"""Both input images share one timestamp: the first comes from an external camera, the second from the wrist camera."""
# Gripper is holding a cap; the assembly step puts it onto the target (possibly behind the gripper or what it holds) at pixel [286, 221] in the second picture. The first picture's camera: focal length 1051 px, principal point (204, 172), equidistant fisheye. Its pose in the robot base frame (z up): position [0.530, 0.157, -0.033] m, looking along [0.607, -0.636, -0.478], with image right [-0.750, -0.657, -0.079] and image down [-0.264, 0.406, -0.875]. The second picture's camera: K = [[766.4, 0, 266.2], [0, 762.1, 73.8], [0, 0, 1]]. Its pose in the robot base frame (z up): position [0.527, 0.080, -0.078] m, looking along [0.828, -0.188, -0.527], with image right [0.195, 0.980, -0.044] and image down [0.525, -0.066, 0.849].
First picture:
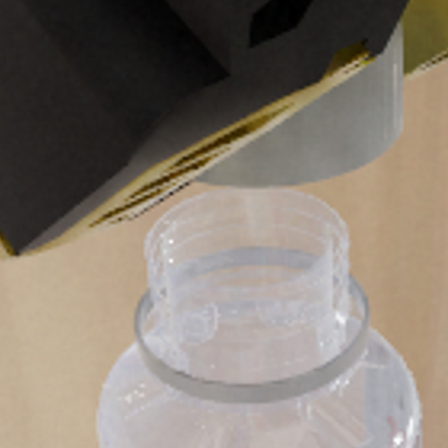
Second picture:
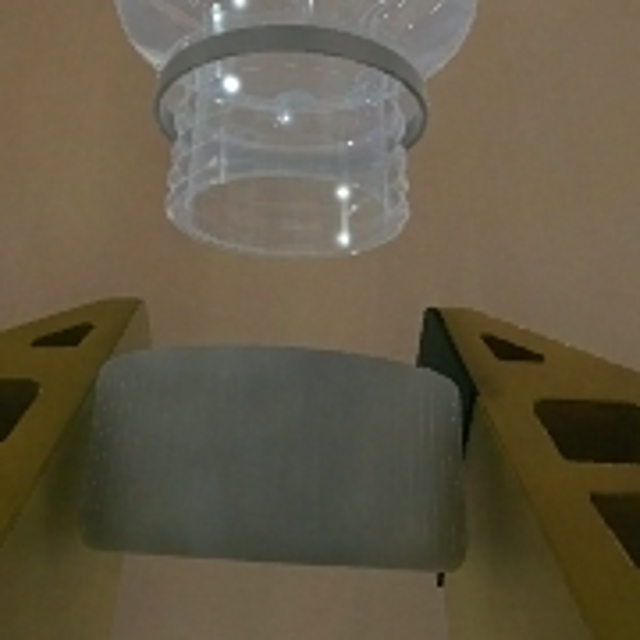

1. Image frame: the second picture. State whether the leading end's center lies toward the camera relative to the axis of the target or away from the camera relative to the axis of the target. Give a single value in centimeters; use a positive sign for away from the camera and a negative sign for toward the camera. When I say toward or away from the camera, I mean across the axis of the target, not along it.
-0.53
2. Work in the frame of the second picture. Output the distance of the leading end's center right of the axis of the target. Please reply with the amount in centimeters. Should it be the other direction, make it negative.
-0.03
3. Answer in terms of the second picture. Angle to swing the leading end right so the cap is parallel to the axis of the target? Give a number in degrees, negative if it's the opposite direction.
-1
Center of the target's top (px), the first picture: (245, 234)
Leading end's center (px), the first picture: (265, 121)
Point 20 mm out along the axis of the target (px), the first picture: (236, 104)
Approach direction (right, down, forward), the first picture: [0.08, 0.87, 0.48]
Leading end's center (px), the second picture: (277, 385)
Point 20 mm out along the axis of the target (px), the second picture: (280, 403)
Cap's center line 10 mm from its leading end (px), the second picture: (272, 501)
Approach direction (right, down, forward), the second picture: [0.04, -0.85, 0.53]
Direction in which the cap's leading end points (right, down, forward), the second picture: [0.05, -0.85, 0.53]
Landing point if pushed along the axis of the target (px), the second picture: (283, 204)
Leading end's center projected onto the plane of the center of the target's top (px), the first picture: (272, 247)
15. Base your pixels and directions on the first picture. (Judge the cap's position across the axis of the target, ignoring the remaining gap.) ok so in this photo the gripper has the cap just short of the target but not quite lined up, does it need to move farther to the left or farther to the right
farther to the left
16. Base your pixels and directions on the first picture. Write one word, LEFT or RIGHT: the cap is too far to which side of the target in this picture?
RIGHT
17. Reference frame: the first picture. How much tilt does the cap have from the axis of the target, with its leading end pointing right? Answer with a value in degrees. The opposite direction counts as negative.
-1
